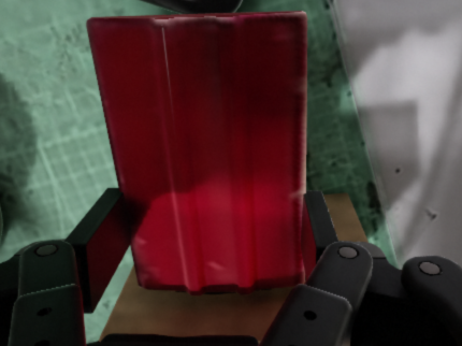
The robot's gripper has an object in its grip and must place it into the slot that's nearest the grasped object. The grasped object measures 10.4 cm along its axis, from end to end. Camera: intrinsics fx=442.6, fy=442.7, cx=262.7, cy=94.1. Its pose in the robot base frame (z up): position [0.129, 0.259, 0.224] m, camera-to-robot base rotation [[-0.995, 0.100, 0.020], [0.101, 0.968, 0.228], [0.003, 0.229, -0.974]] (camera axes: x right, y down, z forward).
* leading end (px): (221, 290)
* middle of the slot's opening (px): (242, 285)
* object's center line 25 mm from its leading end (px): (216, 238)
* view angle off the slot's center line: 54.0°
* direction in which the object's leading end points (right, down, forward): [0.03, 0.91, 0.41]
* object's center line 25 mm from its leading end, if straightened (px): (212, 230)
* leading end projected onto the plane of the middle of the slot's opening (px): (222, 299)
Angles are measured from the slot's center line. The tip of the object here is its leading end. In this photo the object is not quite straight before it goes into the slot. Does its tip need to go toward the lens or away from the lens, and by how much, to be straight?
Toward the lens, 11.5°
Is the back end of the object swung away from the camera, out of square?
No
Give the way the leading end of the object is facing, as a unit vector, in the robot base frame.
[0.07, 0.98, -0.19]
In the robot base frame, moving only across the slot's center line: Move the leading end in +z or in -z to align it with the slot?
-z
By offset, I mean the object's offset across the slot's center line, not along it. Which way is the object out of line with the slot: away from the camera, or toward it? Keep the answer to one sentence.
It is out of line toward the camera.
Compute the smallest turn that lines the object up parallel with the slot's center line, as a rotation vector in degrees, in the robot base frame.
[11, 0, 4]
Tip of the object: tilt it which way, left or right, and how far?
2.2° to the right
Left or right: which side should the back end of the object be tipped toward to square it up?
Left
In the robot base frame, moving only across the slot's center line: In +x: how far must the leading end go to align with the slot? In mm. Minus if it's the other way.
-7.0
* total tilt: 11.7°
